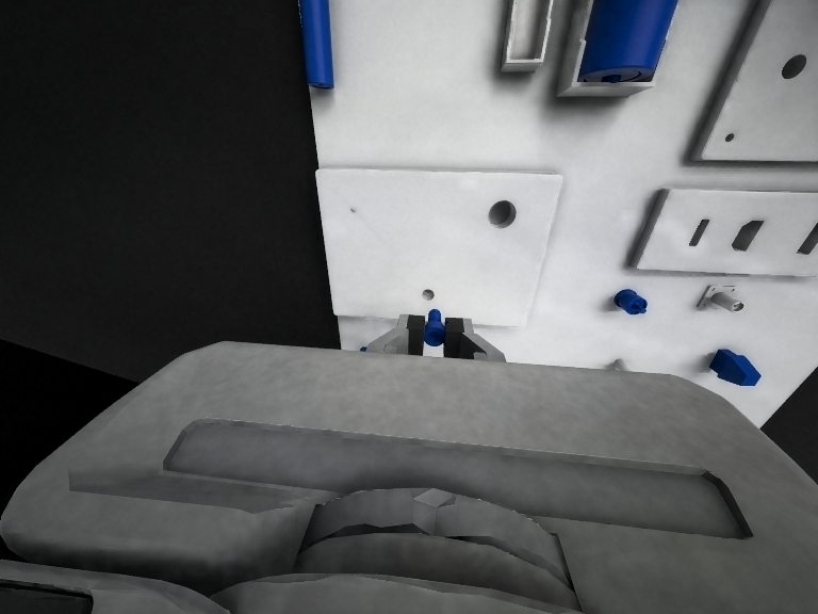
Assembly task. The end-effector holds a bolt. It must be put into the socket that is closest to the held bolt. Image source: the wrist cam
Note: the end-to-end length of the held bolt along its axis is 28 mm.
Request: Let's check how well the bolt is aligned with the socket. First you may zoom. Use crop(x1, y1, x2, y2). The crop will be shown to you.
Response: crop(370, 250, 480, 360)
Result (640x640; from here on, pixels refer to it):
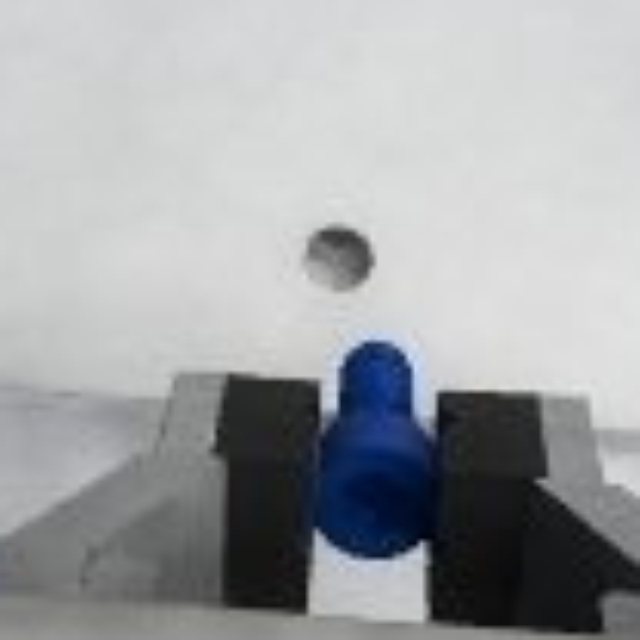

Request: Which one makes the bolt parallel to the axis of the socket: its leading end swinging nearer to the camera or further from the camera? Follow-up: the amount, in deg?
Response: Nearer, 3°
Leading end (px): (377, 373)
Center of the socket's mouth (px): (337, 260)
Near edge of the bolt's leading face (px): (379, 340)
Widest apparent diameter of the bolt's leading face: 73 px
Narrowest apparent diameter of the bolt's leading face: 65 px
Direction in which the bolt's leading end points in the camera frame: [0.10, -0.41, 0.91]
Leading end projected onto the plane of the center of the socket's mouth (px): (380, 260)
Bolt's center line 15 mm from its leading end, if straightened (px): (374, 445)
